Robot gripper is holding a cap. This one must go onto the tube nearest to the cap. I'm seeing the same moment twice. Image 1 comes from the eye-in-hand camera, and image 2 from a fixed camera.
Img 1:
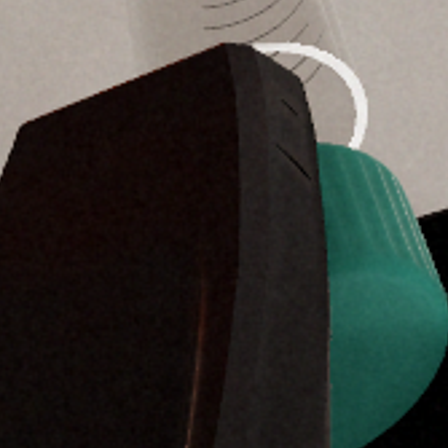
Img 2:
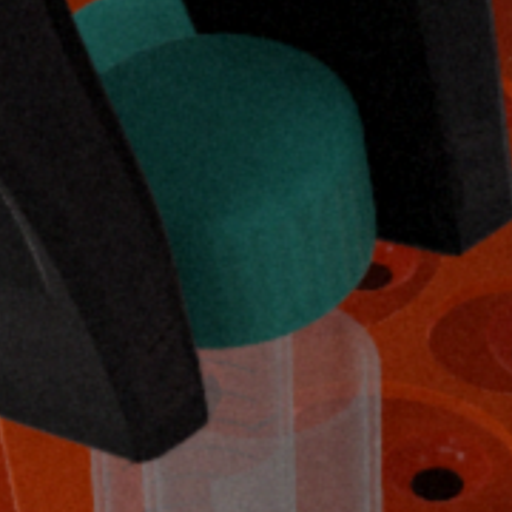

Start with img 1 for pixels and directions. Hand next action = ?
Swing the cap's back end 5 degrees left and 3 degrees to the near side, pivoting on its leading end. Move the cap 2 mm right and 2 mm to the near side. Then guide it straight on.
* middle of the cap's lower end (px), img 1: [267, 256]
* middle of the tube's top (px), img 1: [259, 132]
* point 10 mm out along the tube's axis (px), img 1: [283, 229]
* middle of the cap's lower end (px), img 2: [220, 241]
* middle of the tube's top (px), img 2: [257, 366]
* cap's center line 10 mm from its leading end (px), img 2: [208, 132]
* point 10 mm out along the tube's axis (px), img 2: [252, 252]
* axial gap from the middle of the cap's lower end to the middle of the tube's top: 10 mm
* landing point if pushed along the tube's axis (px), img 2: [225, 355]
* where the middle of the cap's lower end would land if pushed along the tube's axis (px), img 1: [244, 157]
